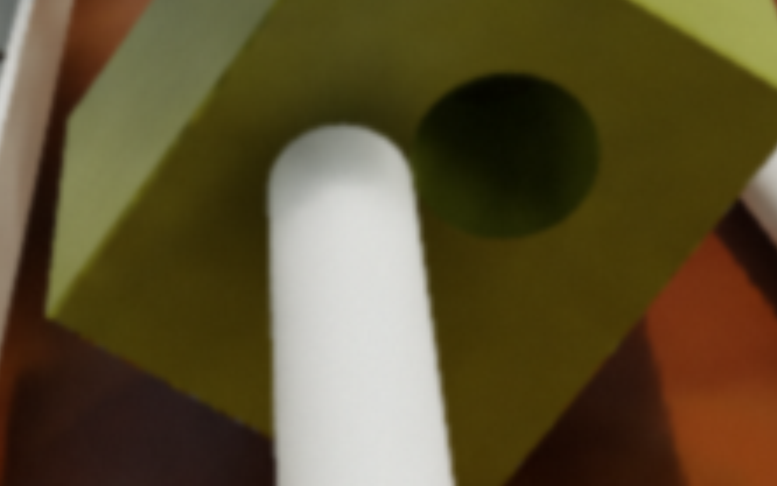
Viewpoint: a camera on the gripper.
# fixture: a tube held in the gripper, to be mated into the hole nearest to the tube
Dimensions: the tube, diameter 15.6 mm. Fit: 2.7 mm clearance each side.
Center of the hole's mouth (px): (505, 157)
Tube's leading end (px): (340, 189)
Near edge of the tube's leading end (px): (331, 124)
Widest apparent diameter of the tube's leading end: 145 px
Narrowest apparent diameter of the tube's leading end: 128 px
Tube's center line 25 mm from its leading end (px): (350, 307)
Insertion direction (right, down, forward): [-0.01, -0.37, 0.93]
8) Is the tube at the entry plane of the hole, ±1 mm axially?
No
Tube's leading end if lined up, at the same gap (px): (511, 188)
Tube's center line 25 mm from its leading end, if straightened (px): (349, 317)
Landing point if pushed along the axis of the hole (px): (338, 158)
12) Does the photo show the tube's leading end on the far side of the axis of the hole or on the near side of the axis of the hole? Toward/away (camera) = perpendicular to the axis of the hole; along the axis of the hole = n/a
Near side
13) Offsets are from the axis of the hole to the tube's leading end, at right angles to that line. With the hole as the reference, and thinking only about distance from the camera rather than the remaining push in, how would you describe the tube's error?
Closer to the camera than the target
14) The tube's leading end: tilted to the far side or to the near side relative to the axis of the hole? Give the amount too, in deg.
2° to the far side
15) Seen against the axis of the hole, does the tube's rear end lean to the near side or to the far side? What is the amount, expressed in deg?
2° to the near side
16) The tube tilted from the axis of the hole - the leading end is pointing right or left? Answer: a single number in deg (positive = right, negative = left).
0
